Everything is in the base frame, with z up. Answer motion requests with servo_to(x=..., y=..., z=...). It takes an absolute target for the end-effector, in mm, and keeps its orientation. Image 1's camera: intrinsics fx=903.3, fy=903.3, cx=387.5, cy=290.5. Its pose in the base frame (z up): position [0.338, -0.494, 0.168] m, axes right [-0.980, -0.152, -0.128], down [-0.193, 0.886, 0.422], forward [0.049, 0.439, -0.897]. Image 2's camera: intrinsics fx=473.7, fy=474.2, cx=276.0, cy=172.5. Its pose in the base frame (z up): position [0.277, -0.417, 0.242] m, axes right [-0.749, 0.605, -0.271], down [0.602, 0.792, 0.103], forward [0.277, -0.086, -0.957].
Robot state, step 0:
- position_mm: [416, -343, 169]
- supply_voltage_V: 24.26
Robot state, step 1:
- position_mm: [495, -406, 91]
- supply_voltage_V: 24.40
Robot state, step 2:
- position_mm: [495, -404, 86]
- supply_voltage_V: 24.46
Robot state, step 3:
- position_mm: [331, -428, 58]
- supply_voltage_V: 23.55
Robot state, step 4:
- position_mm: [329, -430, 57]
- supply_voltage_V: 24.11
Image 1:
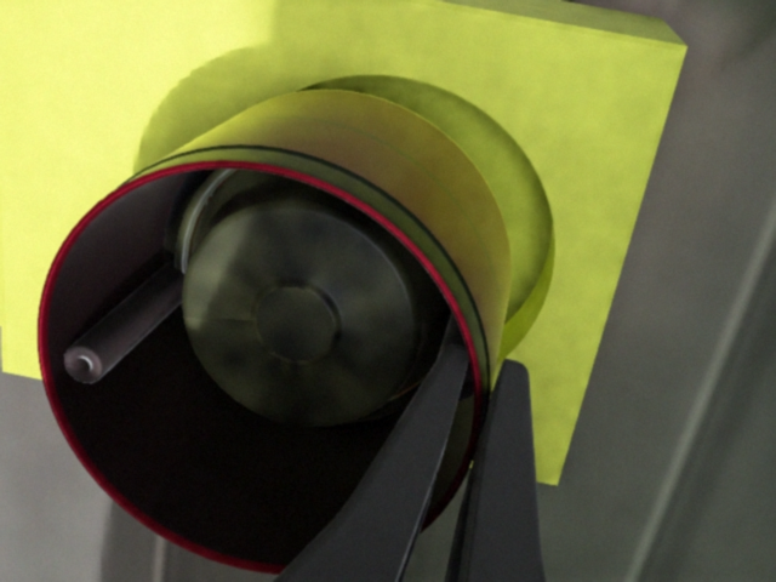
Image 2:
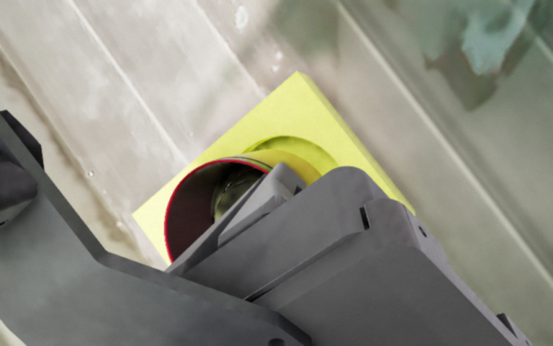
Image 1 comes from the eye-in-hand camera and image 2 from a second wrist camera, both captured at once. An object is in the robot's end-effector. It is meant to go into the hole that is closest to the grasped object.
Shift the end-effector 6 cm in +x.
servo_to(x=389, y=-430, z=57)
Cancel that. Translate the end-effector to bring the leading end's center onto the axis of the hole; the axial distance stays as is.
servo_to(x=322, y=-432, z=57)
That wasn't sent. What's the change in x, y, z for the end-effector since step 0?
[-87, -87, -112]
